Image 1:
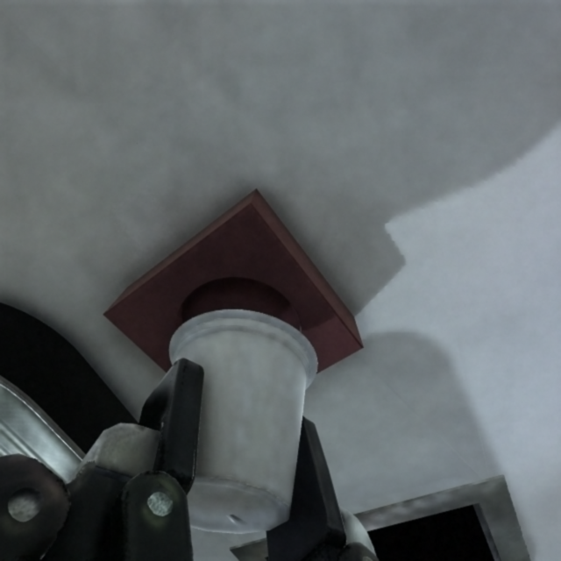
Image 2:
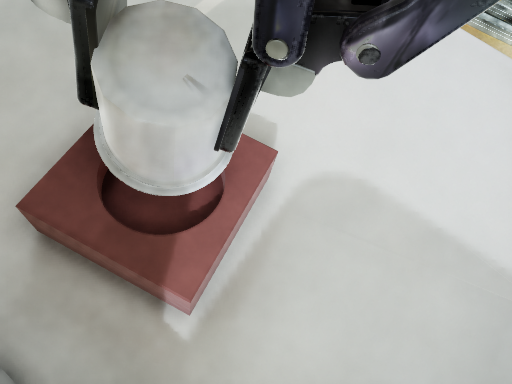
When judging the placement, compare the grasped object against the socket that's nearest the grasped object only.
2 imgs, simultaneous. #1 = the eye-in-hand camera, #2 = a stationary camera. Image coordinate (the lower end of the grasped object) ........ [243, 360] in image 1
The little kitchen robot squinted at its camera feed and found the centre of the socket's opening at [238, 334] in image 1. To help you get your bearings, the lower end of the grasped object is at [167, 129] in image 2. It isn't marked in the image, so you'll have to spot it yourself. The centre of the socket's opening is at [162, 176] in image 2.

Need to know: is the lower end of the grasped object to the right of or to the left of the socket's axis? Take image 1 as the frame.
right

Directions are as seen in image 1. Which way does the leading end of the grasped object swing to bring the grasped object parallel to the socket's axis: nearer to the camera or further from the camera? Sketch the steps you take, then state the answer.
If it were straight, the grasped object would be seen about 38° from end-on
It's seen about 52° from end-on
Its rear end leans 52 - 38 = 14° further from the camera, so its leading end points nearer to the camera
Answer: further

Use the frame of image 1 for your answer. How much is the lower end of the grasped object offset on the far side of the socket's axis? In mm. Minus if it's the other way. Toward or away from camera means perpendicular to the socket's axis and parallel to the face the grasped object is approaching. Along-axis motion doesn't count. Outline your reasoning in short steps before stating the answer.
Image 1: leading end at [243, 360], socket at [238, 334]
Image 2: leading end at [167, 129], socket at [162, 176]
Let g be the gap along the axis, d the offset away from image 1's camera, and s the offset to the right in image 1
s ≈ 3.9 mm
In image 1 it looks 8.3 mm out along the axis: 0.57 g + 0.82 d - 0.02 s = 8.3
In image 2 it looks 16.8 mm out along the axis: 0.5 g - 0.87 d + 0.05 s = 16.8
Solving: g = 23.1 mm, d = -5.8 mm
Answer: -5.8
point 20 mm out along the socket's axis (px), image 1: [231, 365]
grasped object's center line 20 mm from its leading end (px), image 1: [234, 413]
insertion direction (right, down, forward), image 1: [0.02, -0.43, 0.90]
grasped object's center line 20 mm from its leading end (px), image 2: [167, 105]
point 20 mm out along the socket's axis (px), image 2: [160, 149]
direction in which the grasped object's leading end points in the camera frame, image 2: [-0.21, 0.24, 0.95]
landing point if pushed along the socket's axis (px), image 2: [170, 163]
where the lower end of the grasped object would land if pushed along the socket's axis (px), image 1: [250, 324]

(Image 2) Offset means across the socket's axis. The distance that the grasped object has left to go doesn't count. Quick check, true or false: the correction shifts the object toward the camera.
True
